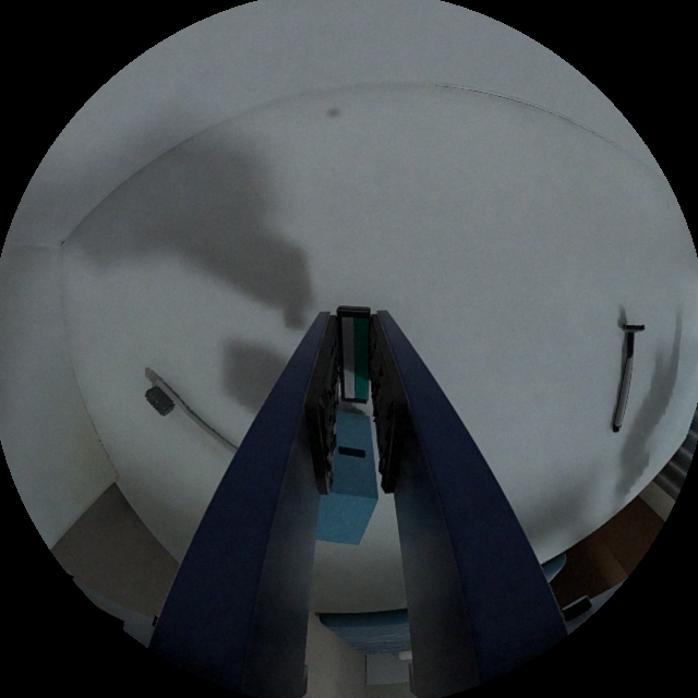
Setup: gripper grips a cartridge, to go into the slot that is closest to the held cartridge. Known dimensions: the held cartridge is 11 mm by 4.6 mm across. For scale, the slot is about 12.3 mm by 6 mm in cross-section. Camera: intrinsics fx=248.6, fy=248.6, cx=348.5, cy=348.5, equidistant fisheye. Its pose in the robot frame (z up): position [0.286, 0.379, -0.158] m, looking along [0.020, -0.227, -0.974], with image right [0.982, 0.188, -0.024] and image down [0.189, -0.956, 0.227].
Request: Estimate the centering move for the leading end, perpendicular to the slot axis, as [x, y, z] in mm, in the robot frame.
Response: [3.7, 0.0, 1.9]
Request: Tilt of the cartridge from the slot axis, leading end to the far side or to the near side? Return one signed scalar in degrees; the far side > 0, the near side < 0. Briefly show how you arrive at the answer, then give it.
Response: If it were straight, the cartridge would be seen about 66° from end-on
It's seen about 49° from end-on
Its rear end leans 66 - 49 = 17° to the near side, so its leading end points to the far side
Answer: 17
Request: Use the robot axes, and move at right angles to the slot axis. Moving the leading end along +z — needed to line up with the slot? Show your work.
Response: Move right ≈ 3.8 mm, along [0.99, 0.00, 0.11]
Move to the far side ≈ -1.4 mm, along [0.11, 0.00, -0.99]
z: 3.8 × 0.11 + -1.4 × -0.99 = 1.8 mm
Answer: yes
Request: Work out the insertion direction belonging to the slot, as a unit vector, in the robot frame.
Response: [0.00, -1.00, 0.00]
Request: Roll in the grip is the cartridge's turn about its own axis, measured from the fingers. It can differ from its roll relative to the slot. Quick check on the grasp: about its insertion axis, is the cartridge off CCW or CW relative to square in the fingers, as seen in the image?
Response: CW
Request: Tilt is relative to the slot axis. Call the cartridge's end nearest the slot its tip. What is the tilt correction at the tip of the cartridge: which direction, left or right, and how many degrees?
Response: Left, 10°
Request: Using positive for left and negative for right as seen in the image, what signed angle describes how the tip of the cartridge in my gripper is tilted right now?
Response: -10°
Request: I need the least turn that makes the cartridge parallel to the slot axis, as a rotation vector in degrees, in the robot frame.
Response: [-17, 0, -12]
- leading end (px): [354, 399]
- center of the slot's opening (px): [352, 452]
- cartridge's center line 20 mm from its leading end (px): [354, 357]
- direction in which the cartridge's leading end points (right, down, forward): [0.03, 0.87, 0.49]
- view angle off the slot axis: 54°
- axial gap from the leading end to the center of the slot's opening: 24.4 mm
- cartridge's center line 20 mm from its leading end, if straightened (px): [365, 351]
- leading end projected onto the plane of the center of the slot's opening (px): [343, 448]
